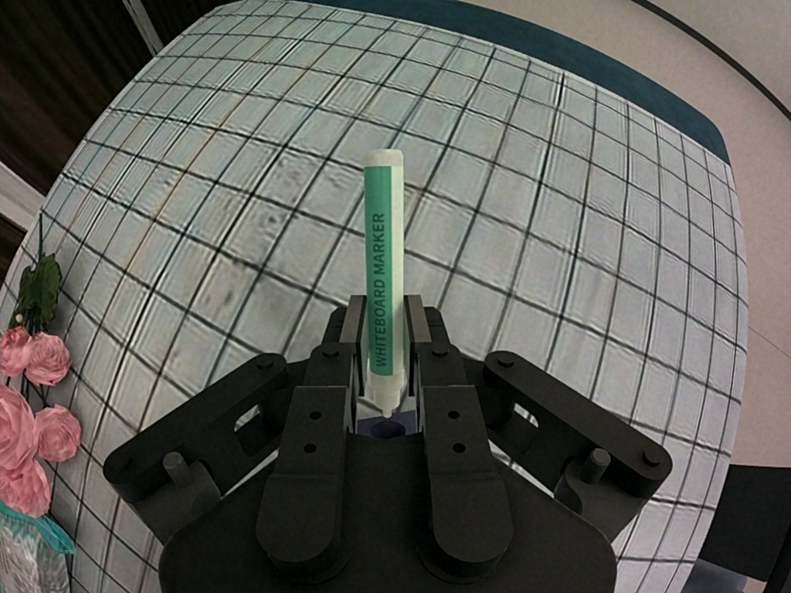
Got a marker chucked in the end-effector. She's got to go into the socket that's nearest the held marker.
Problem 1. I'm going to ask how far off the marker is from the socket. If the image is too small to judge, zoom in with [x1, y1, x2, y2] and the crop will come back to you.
[330, 340, 470, 480]
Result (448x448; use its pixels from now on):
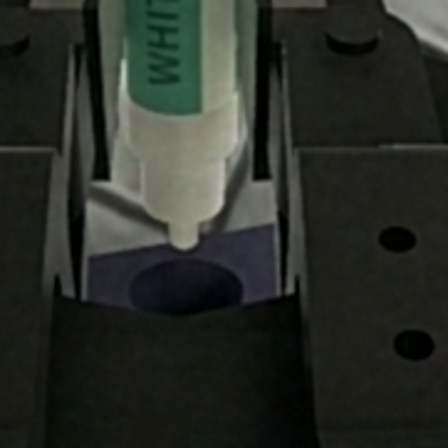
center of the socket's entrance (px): [186, 291]
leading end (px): [184, 250]
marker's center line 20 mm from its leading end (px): [181, 135]
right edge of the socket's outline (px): [244, 290]
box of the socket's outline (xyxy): [128, 258, 243, 326]
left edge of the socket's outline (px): [128, 291]
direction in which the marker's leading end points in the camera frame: [0.00, 0.95, 0.31]
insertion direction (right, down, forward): [0.00, 0.97, 0.26]
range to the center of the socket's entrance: 15.9 cm
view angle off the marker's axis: 52°
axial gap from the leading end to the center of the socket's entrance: 2 mm
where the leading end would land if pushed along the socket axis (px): [184, 263]
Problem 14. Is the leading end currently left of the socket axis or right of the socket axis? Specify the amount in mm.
0 mm
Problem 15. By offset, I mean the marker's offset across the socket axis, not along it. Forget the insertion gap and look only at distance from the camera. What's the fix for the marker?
Move it toward the camera.
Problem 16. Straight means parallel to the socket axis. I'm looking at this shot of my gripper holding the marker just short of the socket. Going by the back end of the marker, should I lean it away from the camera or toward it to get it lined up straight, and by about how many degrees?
Away from the camera, 3°
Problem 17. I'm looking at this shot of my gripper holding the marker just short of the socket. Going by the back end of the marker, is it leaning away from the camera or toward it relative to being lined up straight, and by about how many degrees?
Toward the camera, 3°
